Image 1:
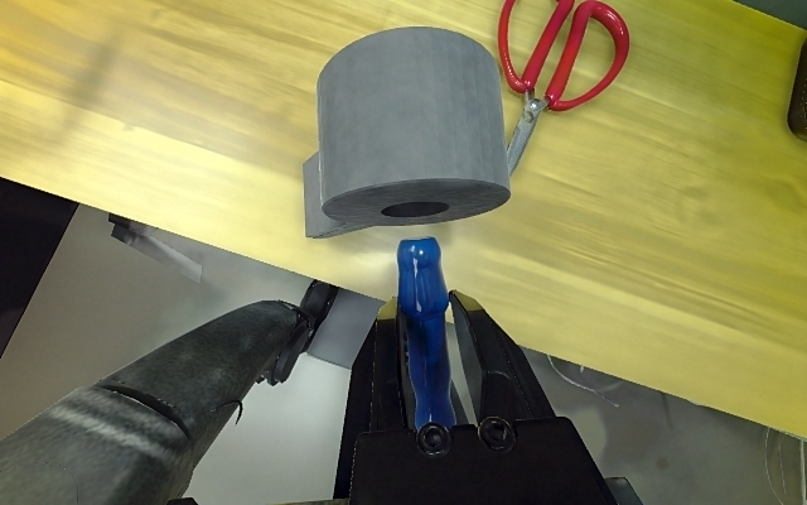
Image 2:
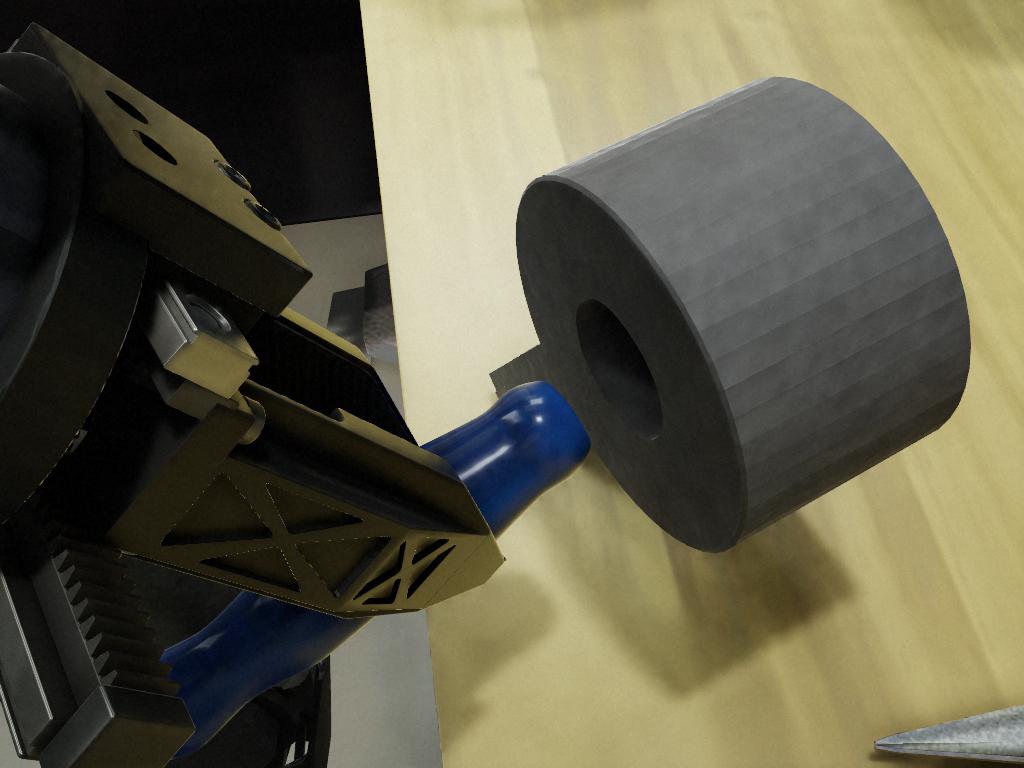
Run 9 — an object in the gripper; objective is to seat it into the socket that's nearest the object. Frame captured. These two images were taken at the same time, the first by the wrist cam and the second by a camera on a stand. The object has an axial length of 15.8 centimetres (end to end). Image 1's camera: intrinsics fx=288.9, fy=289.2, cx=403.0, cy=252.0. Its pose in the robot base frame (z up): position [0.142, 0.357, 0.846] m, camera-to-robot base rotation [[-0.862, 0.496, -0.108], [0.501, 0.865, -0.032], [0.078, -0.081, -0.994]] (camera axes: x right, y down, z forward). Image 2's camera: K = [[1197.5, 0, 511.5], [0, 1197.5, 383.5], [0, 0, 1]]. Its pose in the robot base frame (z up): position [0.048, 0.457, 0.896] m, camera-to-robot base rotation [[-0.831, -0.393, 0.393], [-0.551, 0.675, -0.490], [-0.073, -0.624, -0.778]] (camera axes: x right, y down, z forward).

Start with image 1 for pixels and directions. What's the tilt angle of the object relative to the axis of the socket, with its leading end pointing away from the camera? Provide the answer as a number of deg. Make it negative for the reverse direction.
-12.3
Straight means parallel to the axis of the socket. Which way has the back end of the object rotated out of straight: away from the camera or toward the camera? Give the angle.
Away from the camera, 12.3°
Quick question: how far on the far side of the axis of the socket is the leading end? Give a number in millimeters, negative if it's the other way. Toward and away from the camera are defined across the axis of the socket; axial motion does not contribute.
3.9
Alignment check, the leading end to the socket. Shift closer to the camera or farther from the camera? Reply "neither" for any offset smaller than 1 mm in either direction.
closer
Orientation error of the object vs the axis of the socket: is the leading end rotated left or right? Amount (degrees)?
left, 1.4°
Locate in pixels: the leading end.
(417, 238)
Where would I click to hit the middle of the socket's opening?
(415, 210)
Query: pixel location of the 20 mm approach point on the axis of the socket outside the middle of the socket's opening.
(418, 259)
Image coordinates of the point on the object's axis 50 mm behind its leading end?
(428, 351)
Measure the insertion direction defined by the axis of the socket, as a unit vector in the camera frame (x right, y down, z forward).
[-0.07, -0.99, 0.08]
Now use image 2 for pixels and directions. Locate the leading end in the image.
(568, 412)
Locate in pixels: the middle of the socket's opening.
(617, 370)
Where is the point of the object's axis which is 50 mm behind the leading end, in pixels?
(335, 583)
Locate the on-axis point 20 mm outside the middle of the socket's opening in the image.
(520, 419)
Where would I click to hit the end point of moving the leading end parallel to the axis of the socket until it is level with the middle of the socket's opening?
(619, 385)
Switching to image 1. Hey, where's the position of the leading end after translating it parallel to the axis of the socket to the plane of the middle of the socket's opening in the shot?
(415, 212)
